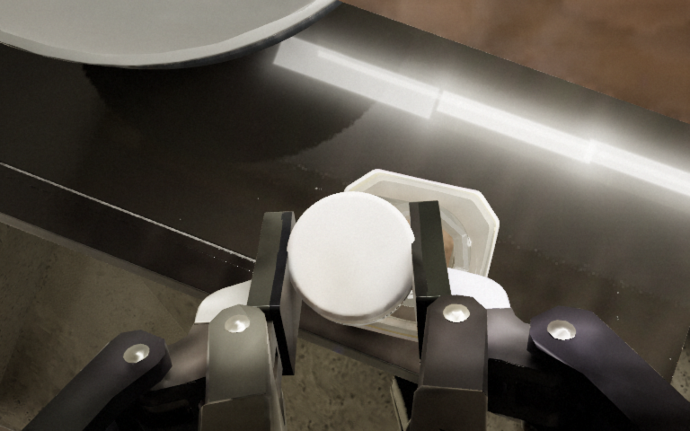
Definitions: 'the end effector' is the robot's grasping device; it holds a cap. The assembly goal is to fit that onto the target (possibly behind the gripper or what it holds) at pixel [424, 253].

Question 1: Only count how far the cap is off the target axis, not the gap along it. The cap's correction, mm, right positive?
19.0 mm
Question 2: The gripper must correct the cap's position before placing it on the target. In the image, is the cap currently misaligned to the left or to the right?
To the left
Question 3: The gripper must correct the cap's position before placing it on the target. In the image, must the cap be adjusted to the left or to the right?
To the right
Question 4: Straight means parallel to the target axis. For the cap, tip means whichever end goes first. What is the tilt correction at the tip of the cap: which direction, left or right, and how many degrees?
Left, 3.4°
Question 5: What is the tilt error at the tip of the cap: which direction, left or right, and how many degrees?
Right, 3.4°
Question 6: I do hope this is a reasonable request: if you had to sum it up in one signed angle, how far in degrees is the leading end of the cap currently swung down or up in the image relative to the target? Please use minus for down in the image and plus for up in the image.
-5.1°
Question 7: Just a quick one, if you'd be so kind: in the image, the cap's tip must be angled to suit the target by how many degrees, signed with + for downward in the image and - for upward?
-5.1°
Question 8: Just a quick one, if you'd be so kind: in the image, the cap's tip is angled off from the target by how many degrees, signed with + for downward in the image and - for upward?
+5.1°
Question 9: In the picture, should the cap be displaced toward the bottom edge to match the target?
No
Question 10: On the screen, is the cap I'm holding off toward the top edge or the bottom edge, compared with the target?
bottom
